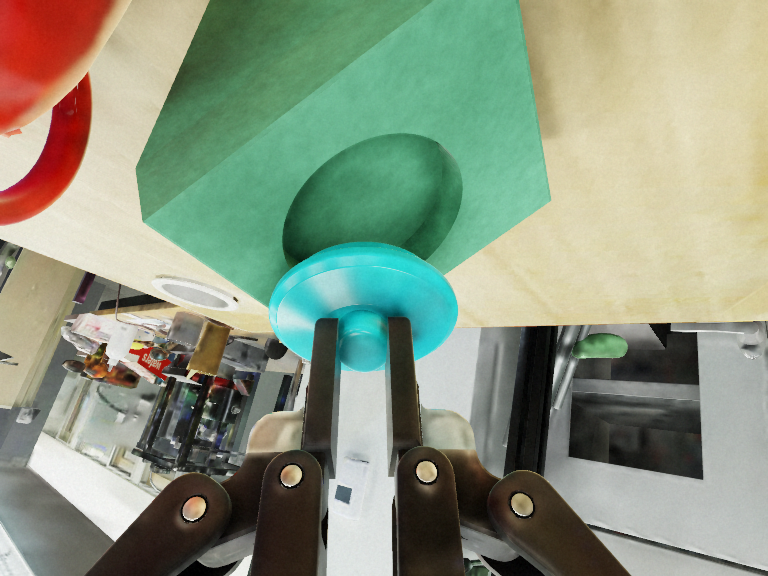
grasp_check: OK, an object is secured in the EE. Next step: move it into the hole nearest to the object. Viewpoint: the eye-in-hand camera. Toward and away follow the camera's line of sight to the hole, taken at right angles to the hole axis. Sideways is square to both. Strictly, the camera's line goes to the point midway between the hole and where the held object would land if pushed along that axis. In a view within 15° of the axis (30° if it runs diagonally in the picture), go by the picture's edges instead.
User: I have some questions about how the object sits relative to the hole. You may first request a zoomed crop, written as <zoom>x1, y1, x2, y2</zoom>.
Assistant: <zoom>150, 40, 540, 430</zoom>
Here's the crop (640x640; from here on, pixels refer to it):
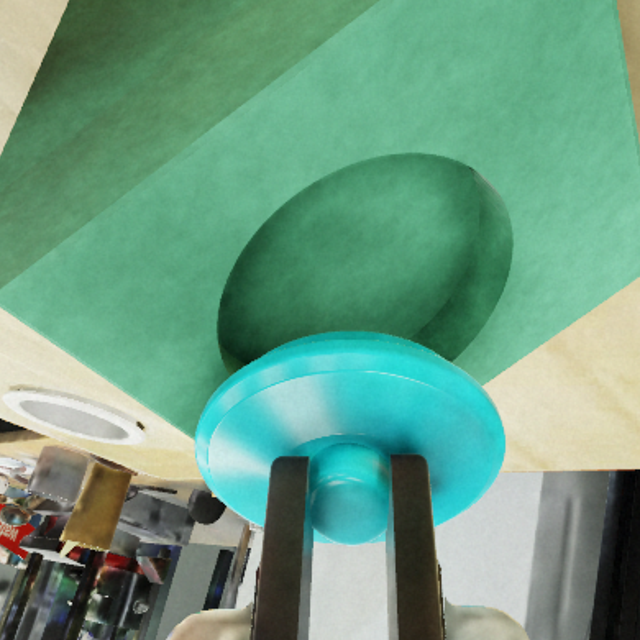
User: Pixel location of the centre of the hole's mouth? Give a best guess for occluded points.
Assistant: (374, 303)
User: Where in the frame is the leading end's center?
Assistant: (352, 420)
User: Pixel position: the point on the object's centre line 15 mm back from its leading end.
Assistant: (351, 482)
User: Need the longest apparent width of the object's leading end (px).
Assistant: 248
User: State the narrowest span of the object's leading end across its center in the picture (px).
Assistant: 163
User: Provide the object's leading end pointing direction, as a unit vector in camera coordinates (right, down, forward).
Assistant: [-0.01, -0.74, 0.68]
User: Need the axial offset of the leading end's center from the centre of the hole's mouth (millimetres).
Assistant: 10.1
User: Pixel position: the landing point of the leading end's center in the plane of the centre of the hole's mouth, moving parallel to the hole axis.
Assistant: (333, 386)
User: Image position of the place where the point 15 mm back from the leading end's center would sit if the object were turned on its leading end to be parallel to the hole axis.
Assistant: (384, 477)
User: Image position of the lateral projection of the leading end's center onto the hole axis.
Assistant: (397, 337)
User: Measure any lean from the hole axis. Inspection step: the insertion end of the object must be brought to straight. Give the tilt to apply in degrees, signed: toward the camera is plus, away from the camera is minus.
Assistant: 10°
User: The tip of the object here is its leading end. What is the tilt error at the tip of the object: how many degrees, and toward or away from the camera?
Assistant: 10° away from the camera
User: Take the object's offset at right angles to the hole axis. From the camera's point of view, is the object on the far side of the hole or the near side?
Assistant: The far side
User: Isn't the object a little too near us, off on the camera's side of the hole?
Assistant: No
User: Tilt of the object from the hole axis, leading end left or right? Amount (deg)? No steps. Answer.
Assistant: 22° right
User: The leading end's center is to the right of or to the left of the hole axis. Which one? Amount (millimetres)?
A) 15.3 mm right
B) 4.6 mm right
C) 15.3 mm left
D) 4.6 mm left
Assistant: C
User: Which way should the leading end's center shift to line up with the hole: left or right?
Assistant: right
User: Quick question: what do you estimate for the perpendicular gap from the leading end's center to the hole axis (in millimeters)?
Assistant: 20.6
